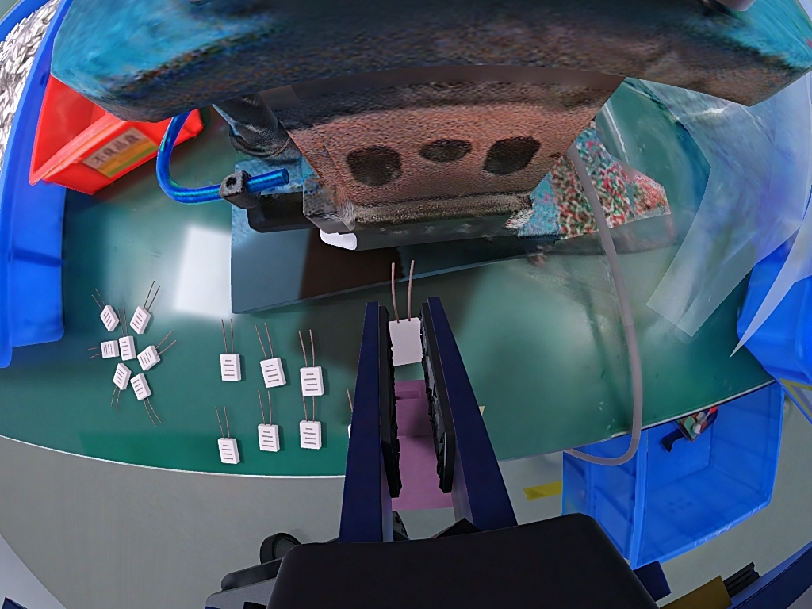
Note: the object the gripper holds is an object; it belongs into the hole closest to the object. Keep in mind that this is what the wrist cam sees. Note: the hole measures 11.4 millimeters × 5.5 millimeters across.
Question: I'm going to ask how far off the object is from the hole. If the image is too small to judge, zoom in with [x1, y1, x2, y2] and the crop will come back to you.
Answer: [280, 210, 530, 460]
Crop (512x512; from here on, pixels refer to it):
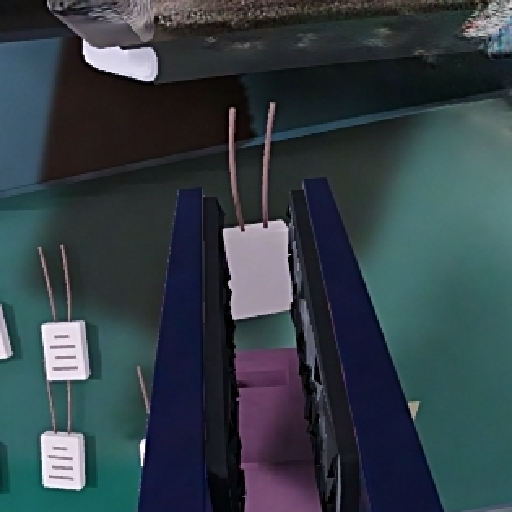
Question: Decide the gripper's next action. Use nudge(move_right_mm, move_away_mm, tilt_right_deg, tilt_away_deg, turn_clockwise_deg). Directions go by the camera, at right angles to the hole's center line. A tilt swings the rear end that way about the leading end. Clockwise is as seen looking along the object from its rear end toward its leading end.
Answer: nudge(-1.7, 4.7, -1, 1, 13)
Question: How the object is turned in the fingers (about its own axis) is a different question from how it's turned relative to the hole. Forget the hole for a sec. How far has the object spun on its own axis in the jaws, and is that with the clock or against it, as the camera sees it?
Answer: 10 degrees against the clock
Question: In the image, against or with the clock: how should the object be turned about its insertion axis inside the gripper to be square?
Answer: with the clock
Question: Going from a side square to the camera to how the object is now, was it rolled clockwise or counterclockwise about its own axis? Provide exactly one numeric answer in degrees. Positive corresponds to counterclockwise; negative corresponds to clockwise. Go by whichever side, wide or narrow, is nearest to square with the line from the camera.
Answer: 10
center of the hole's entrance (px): (257, 379)
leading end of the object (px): (260, 309)
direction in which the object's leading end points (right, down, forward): [0.07, 0.93, 0.35]
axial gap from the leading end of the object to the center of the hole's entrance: 16.6 mm
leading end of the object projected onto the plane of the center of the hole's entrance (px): (268, 392)
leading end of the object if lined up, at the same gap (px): (249, 297)
